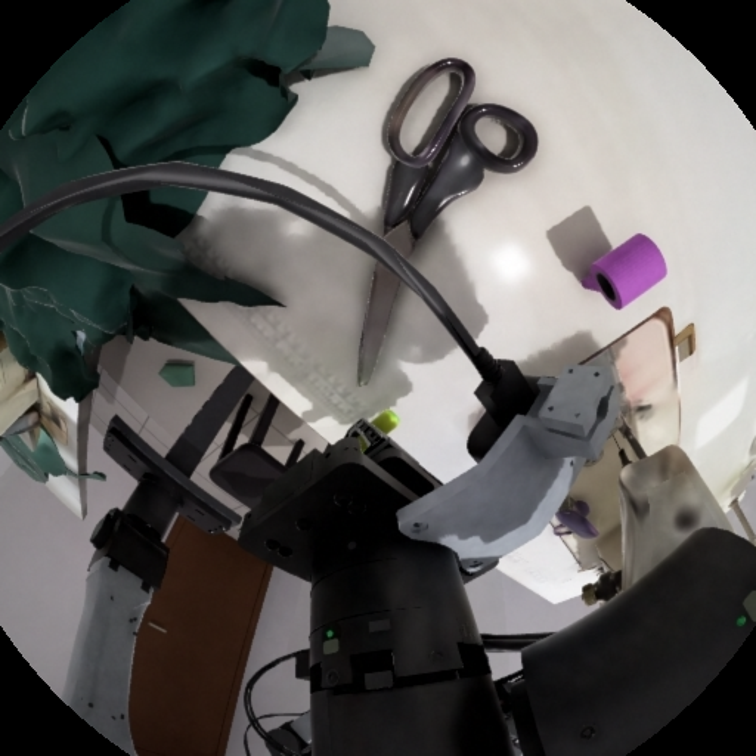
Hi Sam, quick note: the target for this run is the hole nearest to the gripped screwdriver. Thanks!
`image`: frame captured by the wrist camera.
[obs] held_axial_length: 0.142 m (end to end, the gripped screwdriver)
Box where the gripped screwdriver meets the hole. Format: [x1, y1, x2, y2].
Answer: [300, 120, 710, 530]
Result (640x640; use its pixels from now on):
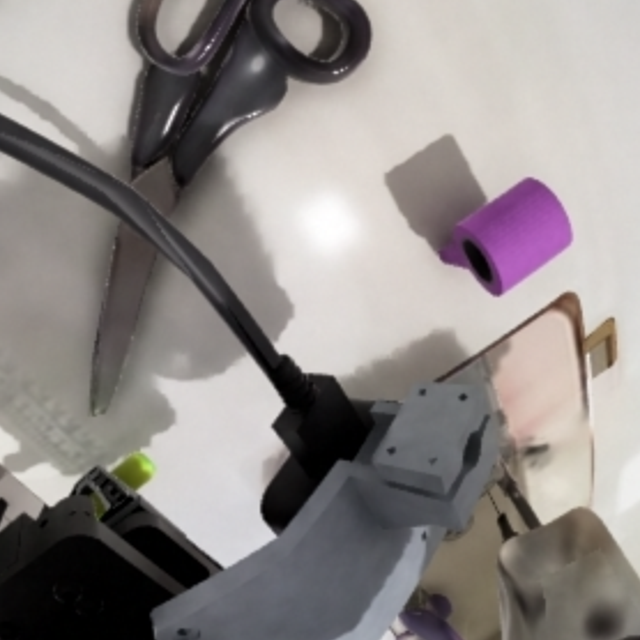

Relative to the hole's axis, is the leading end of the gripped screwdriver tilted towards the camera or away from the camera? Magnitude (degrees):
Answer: 11° away

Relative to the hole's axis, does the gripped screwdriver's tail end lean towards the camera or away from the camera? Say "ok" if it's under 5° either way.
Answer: Towards

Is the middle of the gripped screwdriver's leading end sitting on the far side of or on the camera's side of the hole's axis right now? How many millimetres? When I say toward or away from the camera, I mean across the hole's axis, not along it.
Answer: Hard to tell from this view: probably between 1.0 mm to the far side and 12.0 mm to the far side. I'd look again from closer, or from another side.

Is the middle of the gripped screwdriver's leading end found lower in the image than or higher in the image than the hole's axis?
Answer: Higher

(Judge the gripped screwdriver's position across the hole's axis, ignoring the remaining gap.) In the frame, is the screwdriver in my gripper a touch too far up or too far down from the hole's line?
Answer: up

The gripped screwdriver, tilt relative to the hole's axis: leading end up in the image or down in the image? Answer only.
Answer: Up

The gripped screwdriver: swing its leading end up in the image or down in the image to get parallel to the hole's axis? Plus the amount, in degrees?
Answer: 9° down
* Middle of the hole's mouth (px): (477, 261)
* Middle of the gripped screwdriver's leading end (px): (150, 459)
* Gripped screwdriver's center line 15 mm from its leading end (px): (122, 482)
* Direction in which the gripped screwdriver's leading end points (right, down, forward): [0.73, -0.64, -0.22]
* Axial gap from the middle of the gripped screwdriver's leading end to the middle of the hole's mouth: 141.4 mm
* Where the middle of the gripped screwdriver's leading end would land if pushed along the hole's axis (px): (470, 257)
